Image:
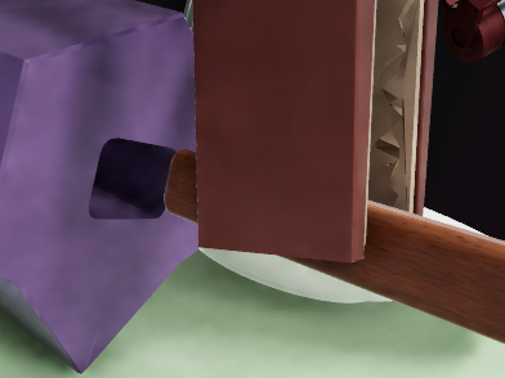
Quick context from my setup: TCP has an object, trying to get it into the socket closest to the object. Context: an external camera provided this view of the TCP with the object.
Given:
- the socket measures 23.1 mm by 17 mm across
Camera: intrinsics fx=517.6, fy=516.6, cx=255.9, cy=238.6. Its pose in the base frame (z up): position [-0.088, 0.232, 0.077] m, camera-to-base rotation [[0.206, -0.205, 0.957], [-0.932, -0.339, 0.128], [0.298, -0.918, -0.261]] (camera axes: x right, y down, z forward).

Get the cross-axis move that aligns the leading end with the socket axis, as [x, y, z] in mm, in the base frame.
[7.3, -2.8, -7.0]
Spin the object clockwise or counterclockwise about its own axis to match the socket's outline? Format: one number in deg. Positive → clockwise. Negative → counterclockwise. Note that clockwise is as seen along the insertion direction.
-0.7
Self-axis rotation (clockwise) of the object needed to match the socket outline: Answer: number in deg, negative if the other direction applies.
-0.7
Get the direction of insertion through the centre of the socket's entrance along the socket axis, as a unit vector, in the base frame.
[0.36, 0.93, 0.00]
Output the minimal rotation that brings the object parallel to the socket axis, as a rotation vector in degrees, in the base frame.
[4, -2, 1]
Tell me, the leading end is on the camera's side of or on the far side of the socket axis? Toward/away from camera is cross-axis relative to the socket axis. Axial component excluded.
Camera's side
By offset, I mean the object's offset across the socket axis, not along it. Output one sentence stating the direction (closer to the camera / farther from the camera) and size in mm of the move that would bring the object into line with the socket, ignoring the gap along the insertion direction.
Move it 9.4 mm farther from the camera.
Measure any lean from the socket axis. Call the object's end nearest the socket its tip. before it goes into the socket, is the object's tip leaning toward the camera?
no
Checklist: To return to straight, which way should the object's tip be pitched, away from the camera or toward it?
The tip should be pitched 2.6° toward the camera.
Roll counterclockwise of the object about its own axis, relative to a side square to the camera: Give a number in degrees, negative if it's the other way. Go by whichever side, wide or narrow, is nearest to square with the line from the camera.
7.5
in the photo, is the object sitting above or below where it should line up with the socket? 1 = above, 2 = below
1
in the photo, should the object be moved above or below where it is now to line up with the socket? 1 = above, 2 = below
2
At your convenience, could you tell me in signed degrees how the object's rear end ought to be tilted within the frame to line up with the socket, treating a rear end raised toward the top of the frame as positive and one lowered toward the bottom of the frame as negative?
-3.9°
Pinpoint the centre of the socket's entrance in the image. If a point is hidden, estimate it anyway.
[136, 181]
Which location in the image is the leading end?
[189, 180]
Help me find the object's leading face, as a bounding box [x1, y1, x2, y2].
[157, 149, 216, 208]
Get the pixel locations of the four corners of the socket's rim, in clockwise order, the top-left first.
[105, 135], [182, 149], [161, 219], [83, 219]
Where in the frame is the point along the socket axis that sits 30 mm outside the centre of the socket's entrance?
[248, 236]
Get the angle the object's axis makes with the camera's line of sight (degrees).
50.7
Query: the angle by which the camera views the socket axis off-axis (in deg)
48.1
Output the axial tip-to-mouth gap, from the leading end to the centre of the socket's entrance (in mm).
19.3
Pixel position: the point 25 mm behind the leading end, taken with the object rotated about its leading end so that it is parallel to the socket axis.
[307, 234]
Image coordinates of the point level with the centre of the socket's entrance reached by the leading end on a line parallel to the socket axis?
[116, 146]
